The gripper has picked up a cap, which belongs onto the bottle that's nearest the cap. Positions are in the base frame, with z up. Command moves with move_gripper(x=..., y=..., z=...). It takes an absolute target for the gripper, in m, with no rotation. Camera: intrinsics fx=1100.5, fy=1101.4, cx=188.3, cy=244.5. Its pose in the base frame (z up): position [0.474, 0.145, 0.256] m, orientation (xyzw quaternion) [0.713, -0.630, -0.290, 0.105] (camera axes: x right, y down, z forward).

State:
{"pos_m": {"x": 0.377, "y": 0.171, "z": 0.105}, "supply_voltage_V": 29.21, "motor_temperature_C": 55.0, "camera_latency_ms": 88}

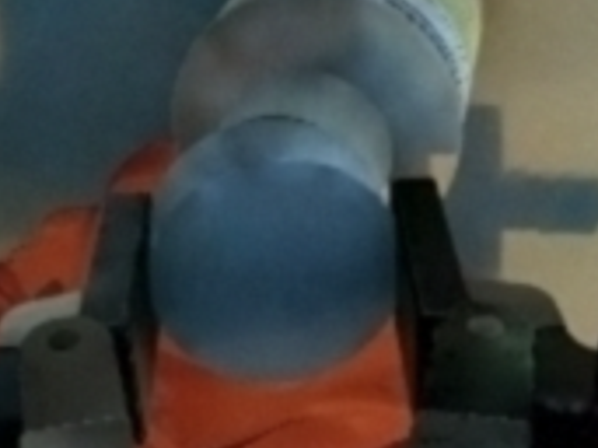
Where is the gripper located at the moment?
{"x": 0.377, "y": 0.171, "z": 0.105}
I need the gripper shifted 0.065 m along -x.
move_gripper(x=0.312, y=0.171, z=0.105)
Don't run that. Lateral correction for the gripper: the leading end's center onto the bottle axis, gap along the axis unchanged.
move_gripper(x=0.377, y=0.171, z=0.105)
